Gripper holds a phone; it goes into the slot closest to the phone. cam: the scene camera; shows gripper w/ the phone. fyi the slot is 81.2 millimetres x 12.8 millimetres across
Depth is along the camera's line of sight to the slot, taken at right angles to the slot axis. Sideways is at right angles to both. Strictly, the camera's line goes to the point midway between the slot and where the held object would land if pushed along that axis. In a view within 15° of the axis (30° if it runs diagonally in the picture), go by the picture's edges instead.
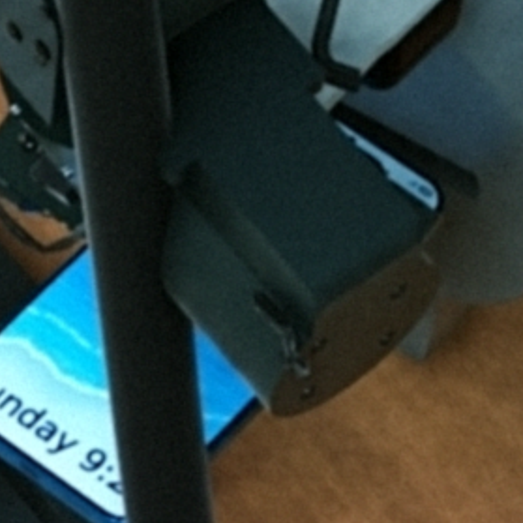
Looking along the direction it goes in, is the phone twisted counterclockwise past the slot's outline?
No.

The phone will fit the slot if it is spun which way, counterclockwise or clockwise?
counterclockwise

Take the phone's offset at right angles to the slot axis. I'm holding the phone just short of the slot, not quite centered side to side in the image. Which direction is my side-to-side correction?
Rightward.

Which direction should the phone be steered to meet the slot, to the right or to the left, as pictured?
It should be steered to the right.

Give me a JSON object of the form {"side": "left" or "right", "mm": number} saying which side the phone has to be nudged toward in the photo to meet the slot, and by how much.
{"side": "right", "mm": 0.9}

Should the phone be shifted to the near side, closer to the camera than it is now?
Yes

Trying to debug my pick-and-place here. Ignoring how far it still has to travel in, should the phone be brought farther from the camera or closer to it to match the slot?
Closer

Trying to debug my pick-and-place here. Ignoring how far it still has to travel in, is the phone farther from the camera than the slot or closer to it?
Farther
